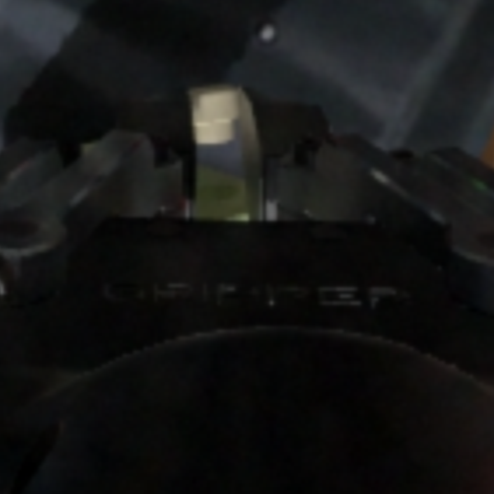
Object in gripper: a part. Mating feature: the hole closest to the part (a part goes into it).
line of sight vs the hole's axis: 77°
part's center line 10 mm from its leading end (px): [209, 89]
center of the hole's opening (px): [209, 193]

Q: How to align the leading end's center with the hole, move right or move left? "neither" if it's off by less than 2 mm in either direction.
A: left
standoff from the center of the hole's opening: 12.3 mm

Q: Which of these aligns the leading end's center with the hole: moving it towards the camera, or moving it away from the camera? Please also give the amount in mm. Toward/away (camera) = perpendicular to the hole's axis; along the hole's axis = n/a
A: Can't tell exactly from this view: somewhere between 5.0 mm away and 18.0 mm away. I'd look again from closer, or from another side.
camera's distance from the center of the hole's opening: 24.4 cm
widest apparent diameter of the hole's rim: 64 px
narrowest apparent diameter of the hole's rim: 16 px
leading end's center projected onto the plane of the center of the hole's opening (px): [223, 202]

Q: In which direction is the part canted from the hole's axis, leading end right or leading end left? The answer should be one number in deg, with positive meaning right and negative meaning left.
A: -1
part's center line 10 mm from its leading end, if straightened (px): [208, 89]
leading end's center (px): [215, 139]
